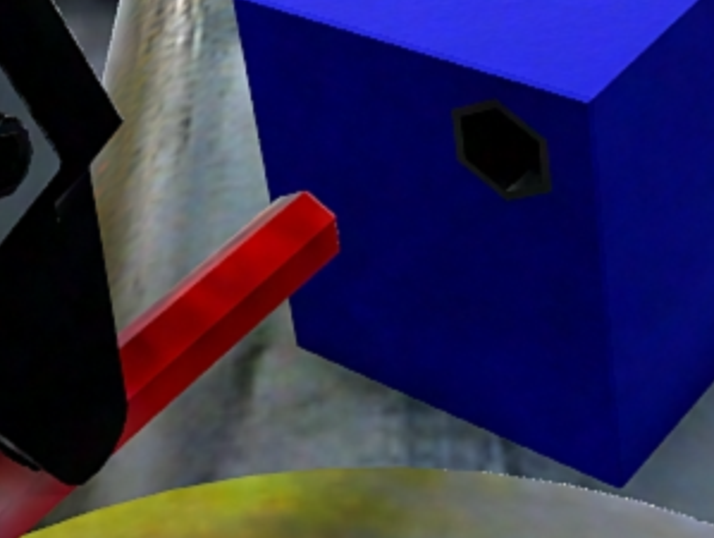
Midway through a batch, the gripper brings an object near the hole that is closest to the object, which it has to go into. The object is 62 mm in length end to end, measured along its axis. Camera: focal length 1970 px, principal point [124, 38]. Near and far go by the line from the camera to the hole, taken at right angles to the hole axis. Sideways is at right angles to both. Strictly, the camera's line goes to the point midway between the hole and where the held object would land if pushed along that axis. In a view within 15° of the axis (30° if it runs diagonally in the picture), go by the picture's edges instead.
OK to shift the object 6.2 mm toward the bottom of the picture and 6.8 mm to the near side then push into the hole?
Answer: Yes. It's already straight, so go ahead.

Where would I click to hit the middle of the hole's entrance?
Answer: [501, 150]

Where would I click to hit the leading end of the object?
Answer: [313, 220]

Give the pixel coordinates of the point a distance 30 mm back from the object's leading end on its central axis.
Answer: [76, 426]

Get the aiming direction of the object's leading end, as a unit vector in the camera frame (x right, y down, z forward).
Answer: [0.66, -0.48, 0.58]

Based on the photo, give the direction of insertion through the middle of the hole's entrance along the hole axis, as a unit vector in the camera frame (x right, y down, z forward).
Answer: [0.67, -0.49, 0.56]

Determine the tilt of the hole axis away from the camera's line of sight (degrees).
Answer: 49.9°

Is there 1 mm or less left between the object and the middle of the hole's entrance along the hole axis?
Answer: No

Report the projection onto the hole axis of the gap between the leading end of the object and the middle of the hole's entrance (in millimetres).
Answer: 15.0 mm

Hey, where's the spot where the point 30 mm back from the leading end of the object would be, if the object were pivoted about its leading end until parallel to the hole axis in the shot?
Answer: [73, 430]

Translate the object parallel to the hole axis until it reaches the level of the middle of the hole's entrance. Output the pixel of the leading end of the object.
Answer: [416, 130]
